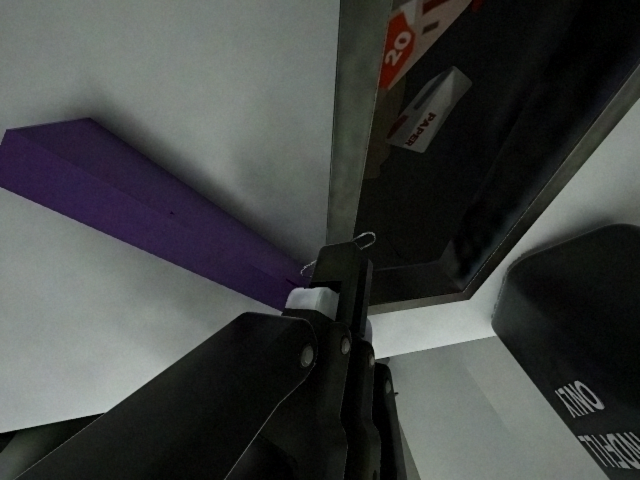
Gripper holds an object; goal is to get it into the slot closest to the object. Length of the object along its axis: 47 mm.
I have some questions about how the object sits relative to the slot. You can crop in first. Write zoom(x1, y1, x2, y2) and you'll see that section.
zoom(260, 230, 360, 330)
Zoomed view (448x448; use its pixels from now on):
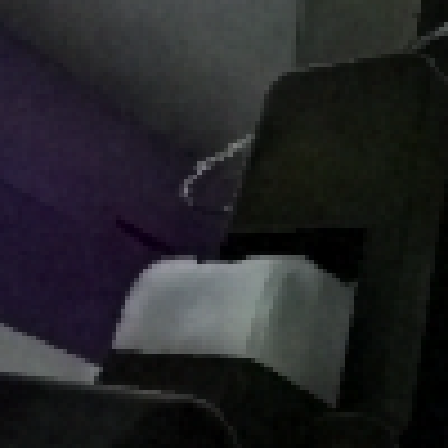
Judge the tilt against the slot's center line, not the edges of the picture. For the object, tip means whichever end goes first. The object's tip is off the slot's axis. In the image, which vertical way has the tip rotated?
Up
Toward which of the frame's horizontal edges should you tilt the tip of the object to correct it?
Toward the bottom edge
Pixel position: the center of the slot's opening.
(146, 239)
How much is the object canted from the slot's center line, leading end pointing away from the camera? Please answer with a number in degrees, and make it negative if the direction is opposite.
-1
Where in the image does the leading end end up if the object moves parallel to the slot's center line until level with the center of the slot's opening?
(153, 231)
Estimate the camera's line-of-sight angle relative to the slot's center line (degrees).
59°
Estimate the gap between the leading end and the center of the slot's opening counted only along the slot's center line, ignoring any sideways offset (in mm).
6.4 mm
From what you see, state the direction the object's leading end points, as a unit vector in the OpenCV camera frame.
[-0.83, 0.49, 0.28]
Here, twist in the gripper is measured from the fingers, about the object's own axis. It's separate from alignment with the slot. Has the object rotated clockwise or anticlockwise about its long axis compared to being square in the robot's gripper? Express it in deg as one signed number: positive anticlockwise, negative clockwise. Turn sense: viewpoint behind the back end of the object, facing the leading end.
-5
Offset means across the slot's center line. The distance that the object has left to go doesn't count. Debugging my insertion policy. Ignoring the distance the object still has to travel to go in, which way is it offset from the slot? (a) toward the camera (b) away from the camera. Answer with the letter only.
b
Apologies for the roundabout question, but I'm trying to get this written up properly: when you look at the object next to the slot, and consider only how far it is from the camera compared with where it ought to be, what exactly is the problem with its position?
It's too far from the camera
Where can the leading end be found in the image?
(189, 206)
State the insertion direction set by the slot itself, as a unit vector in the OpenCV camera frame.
[-0.76, 0.58, 0.29]
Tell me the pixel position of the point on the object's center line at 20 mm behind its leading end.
(319, 135)
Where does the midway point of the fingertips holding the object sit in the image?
(386, 109)
